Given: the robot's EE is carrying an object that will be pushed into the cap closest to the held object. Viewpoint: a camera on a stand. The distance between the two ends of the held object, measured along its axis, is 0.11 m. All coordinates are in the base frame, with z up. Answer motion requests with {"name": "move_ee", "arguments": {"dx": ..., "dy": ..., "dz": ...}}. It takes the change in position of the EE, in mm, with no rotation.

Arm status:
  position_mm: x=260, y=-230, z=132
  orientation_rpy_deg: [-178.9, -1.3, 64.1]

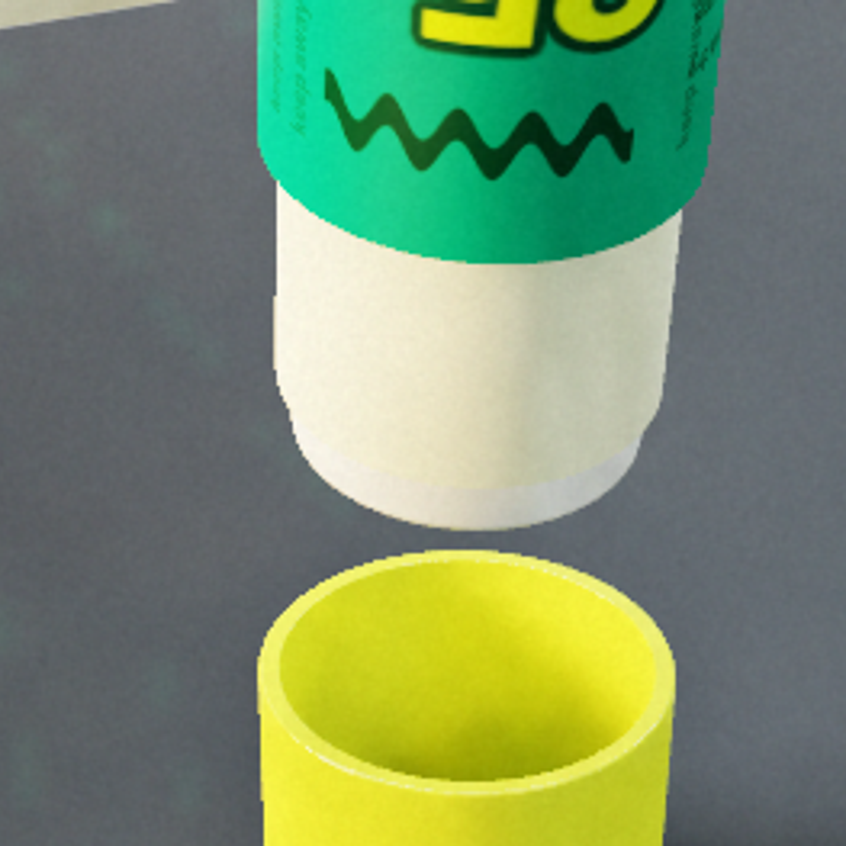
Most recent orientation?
[-178.9, -1.3, 64.1]
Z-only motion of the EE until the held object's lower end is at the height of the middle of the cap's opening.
{"name": "move_ee", "arguments": {"dx": 0, "dy": 0, "dz": -18}}
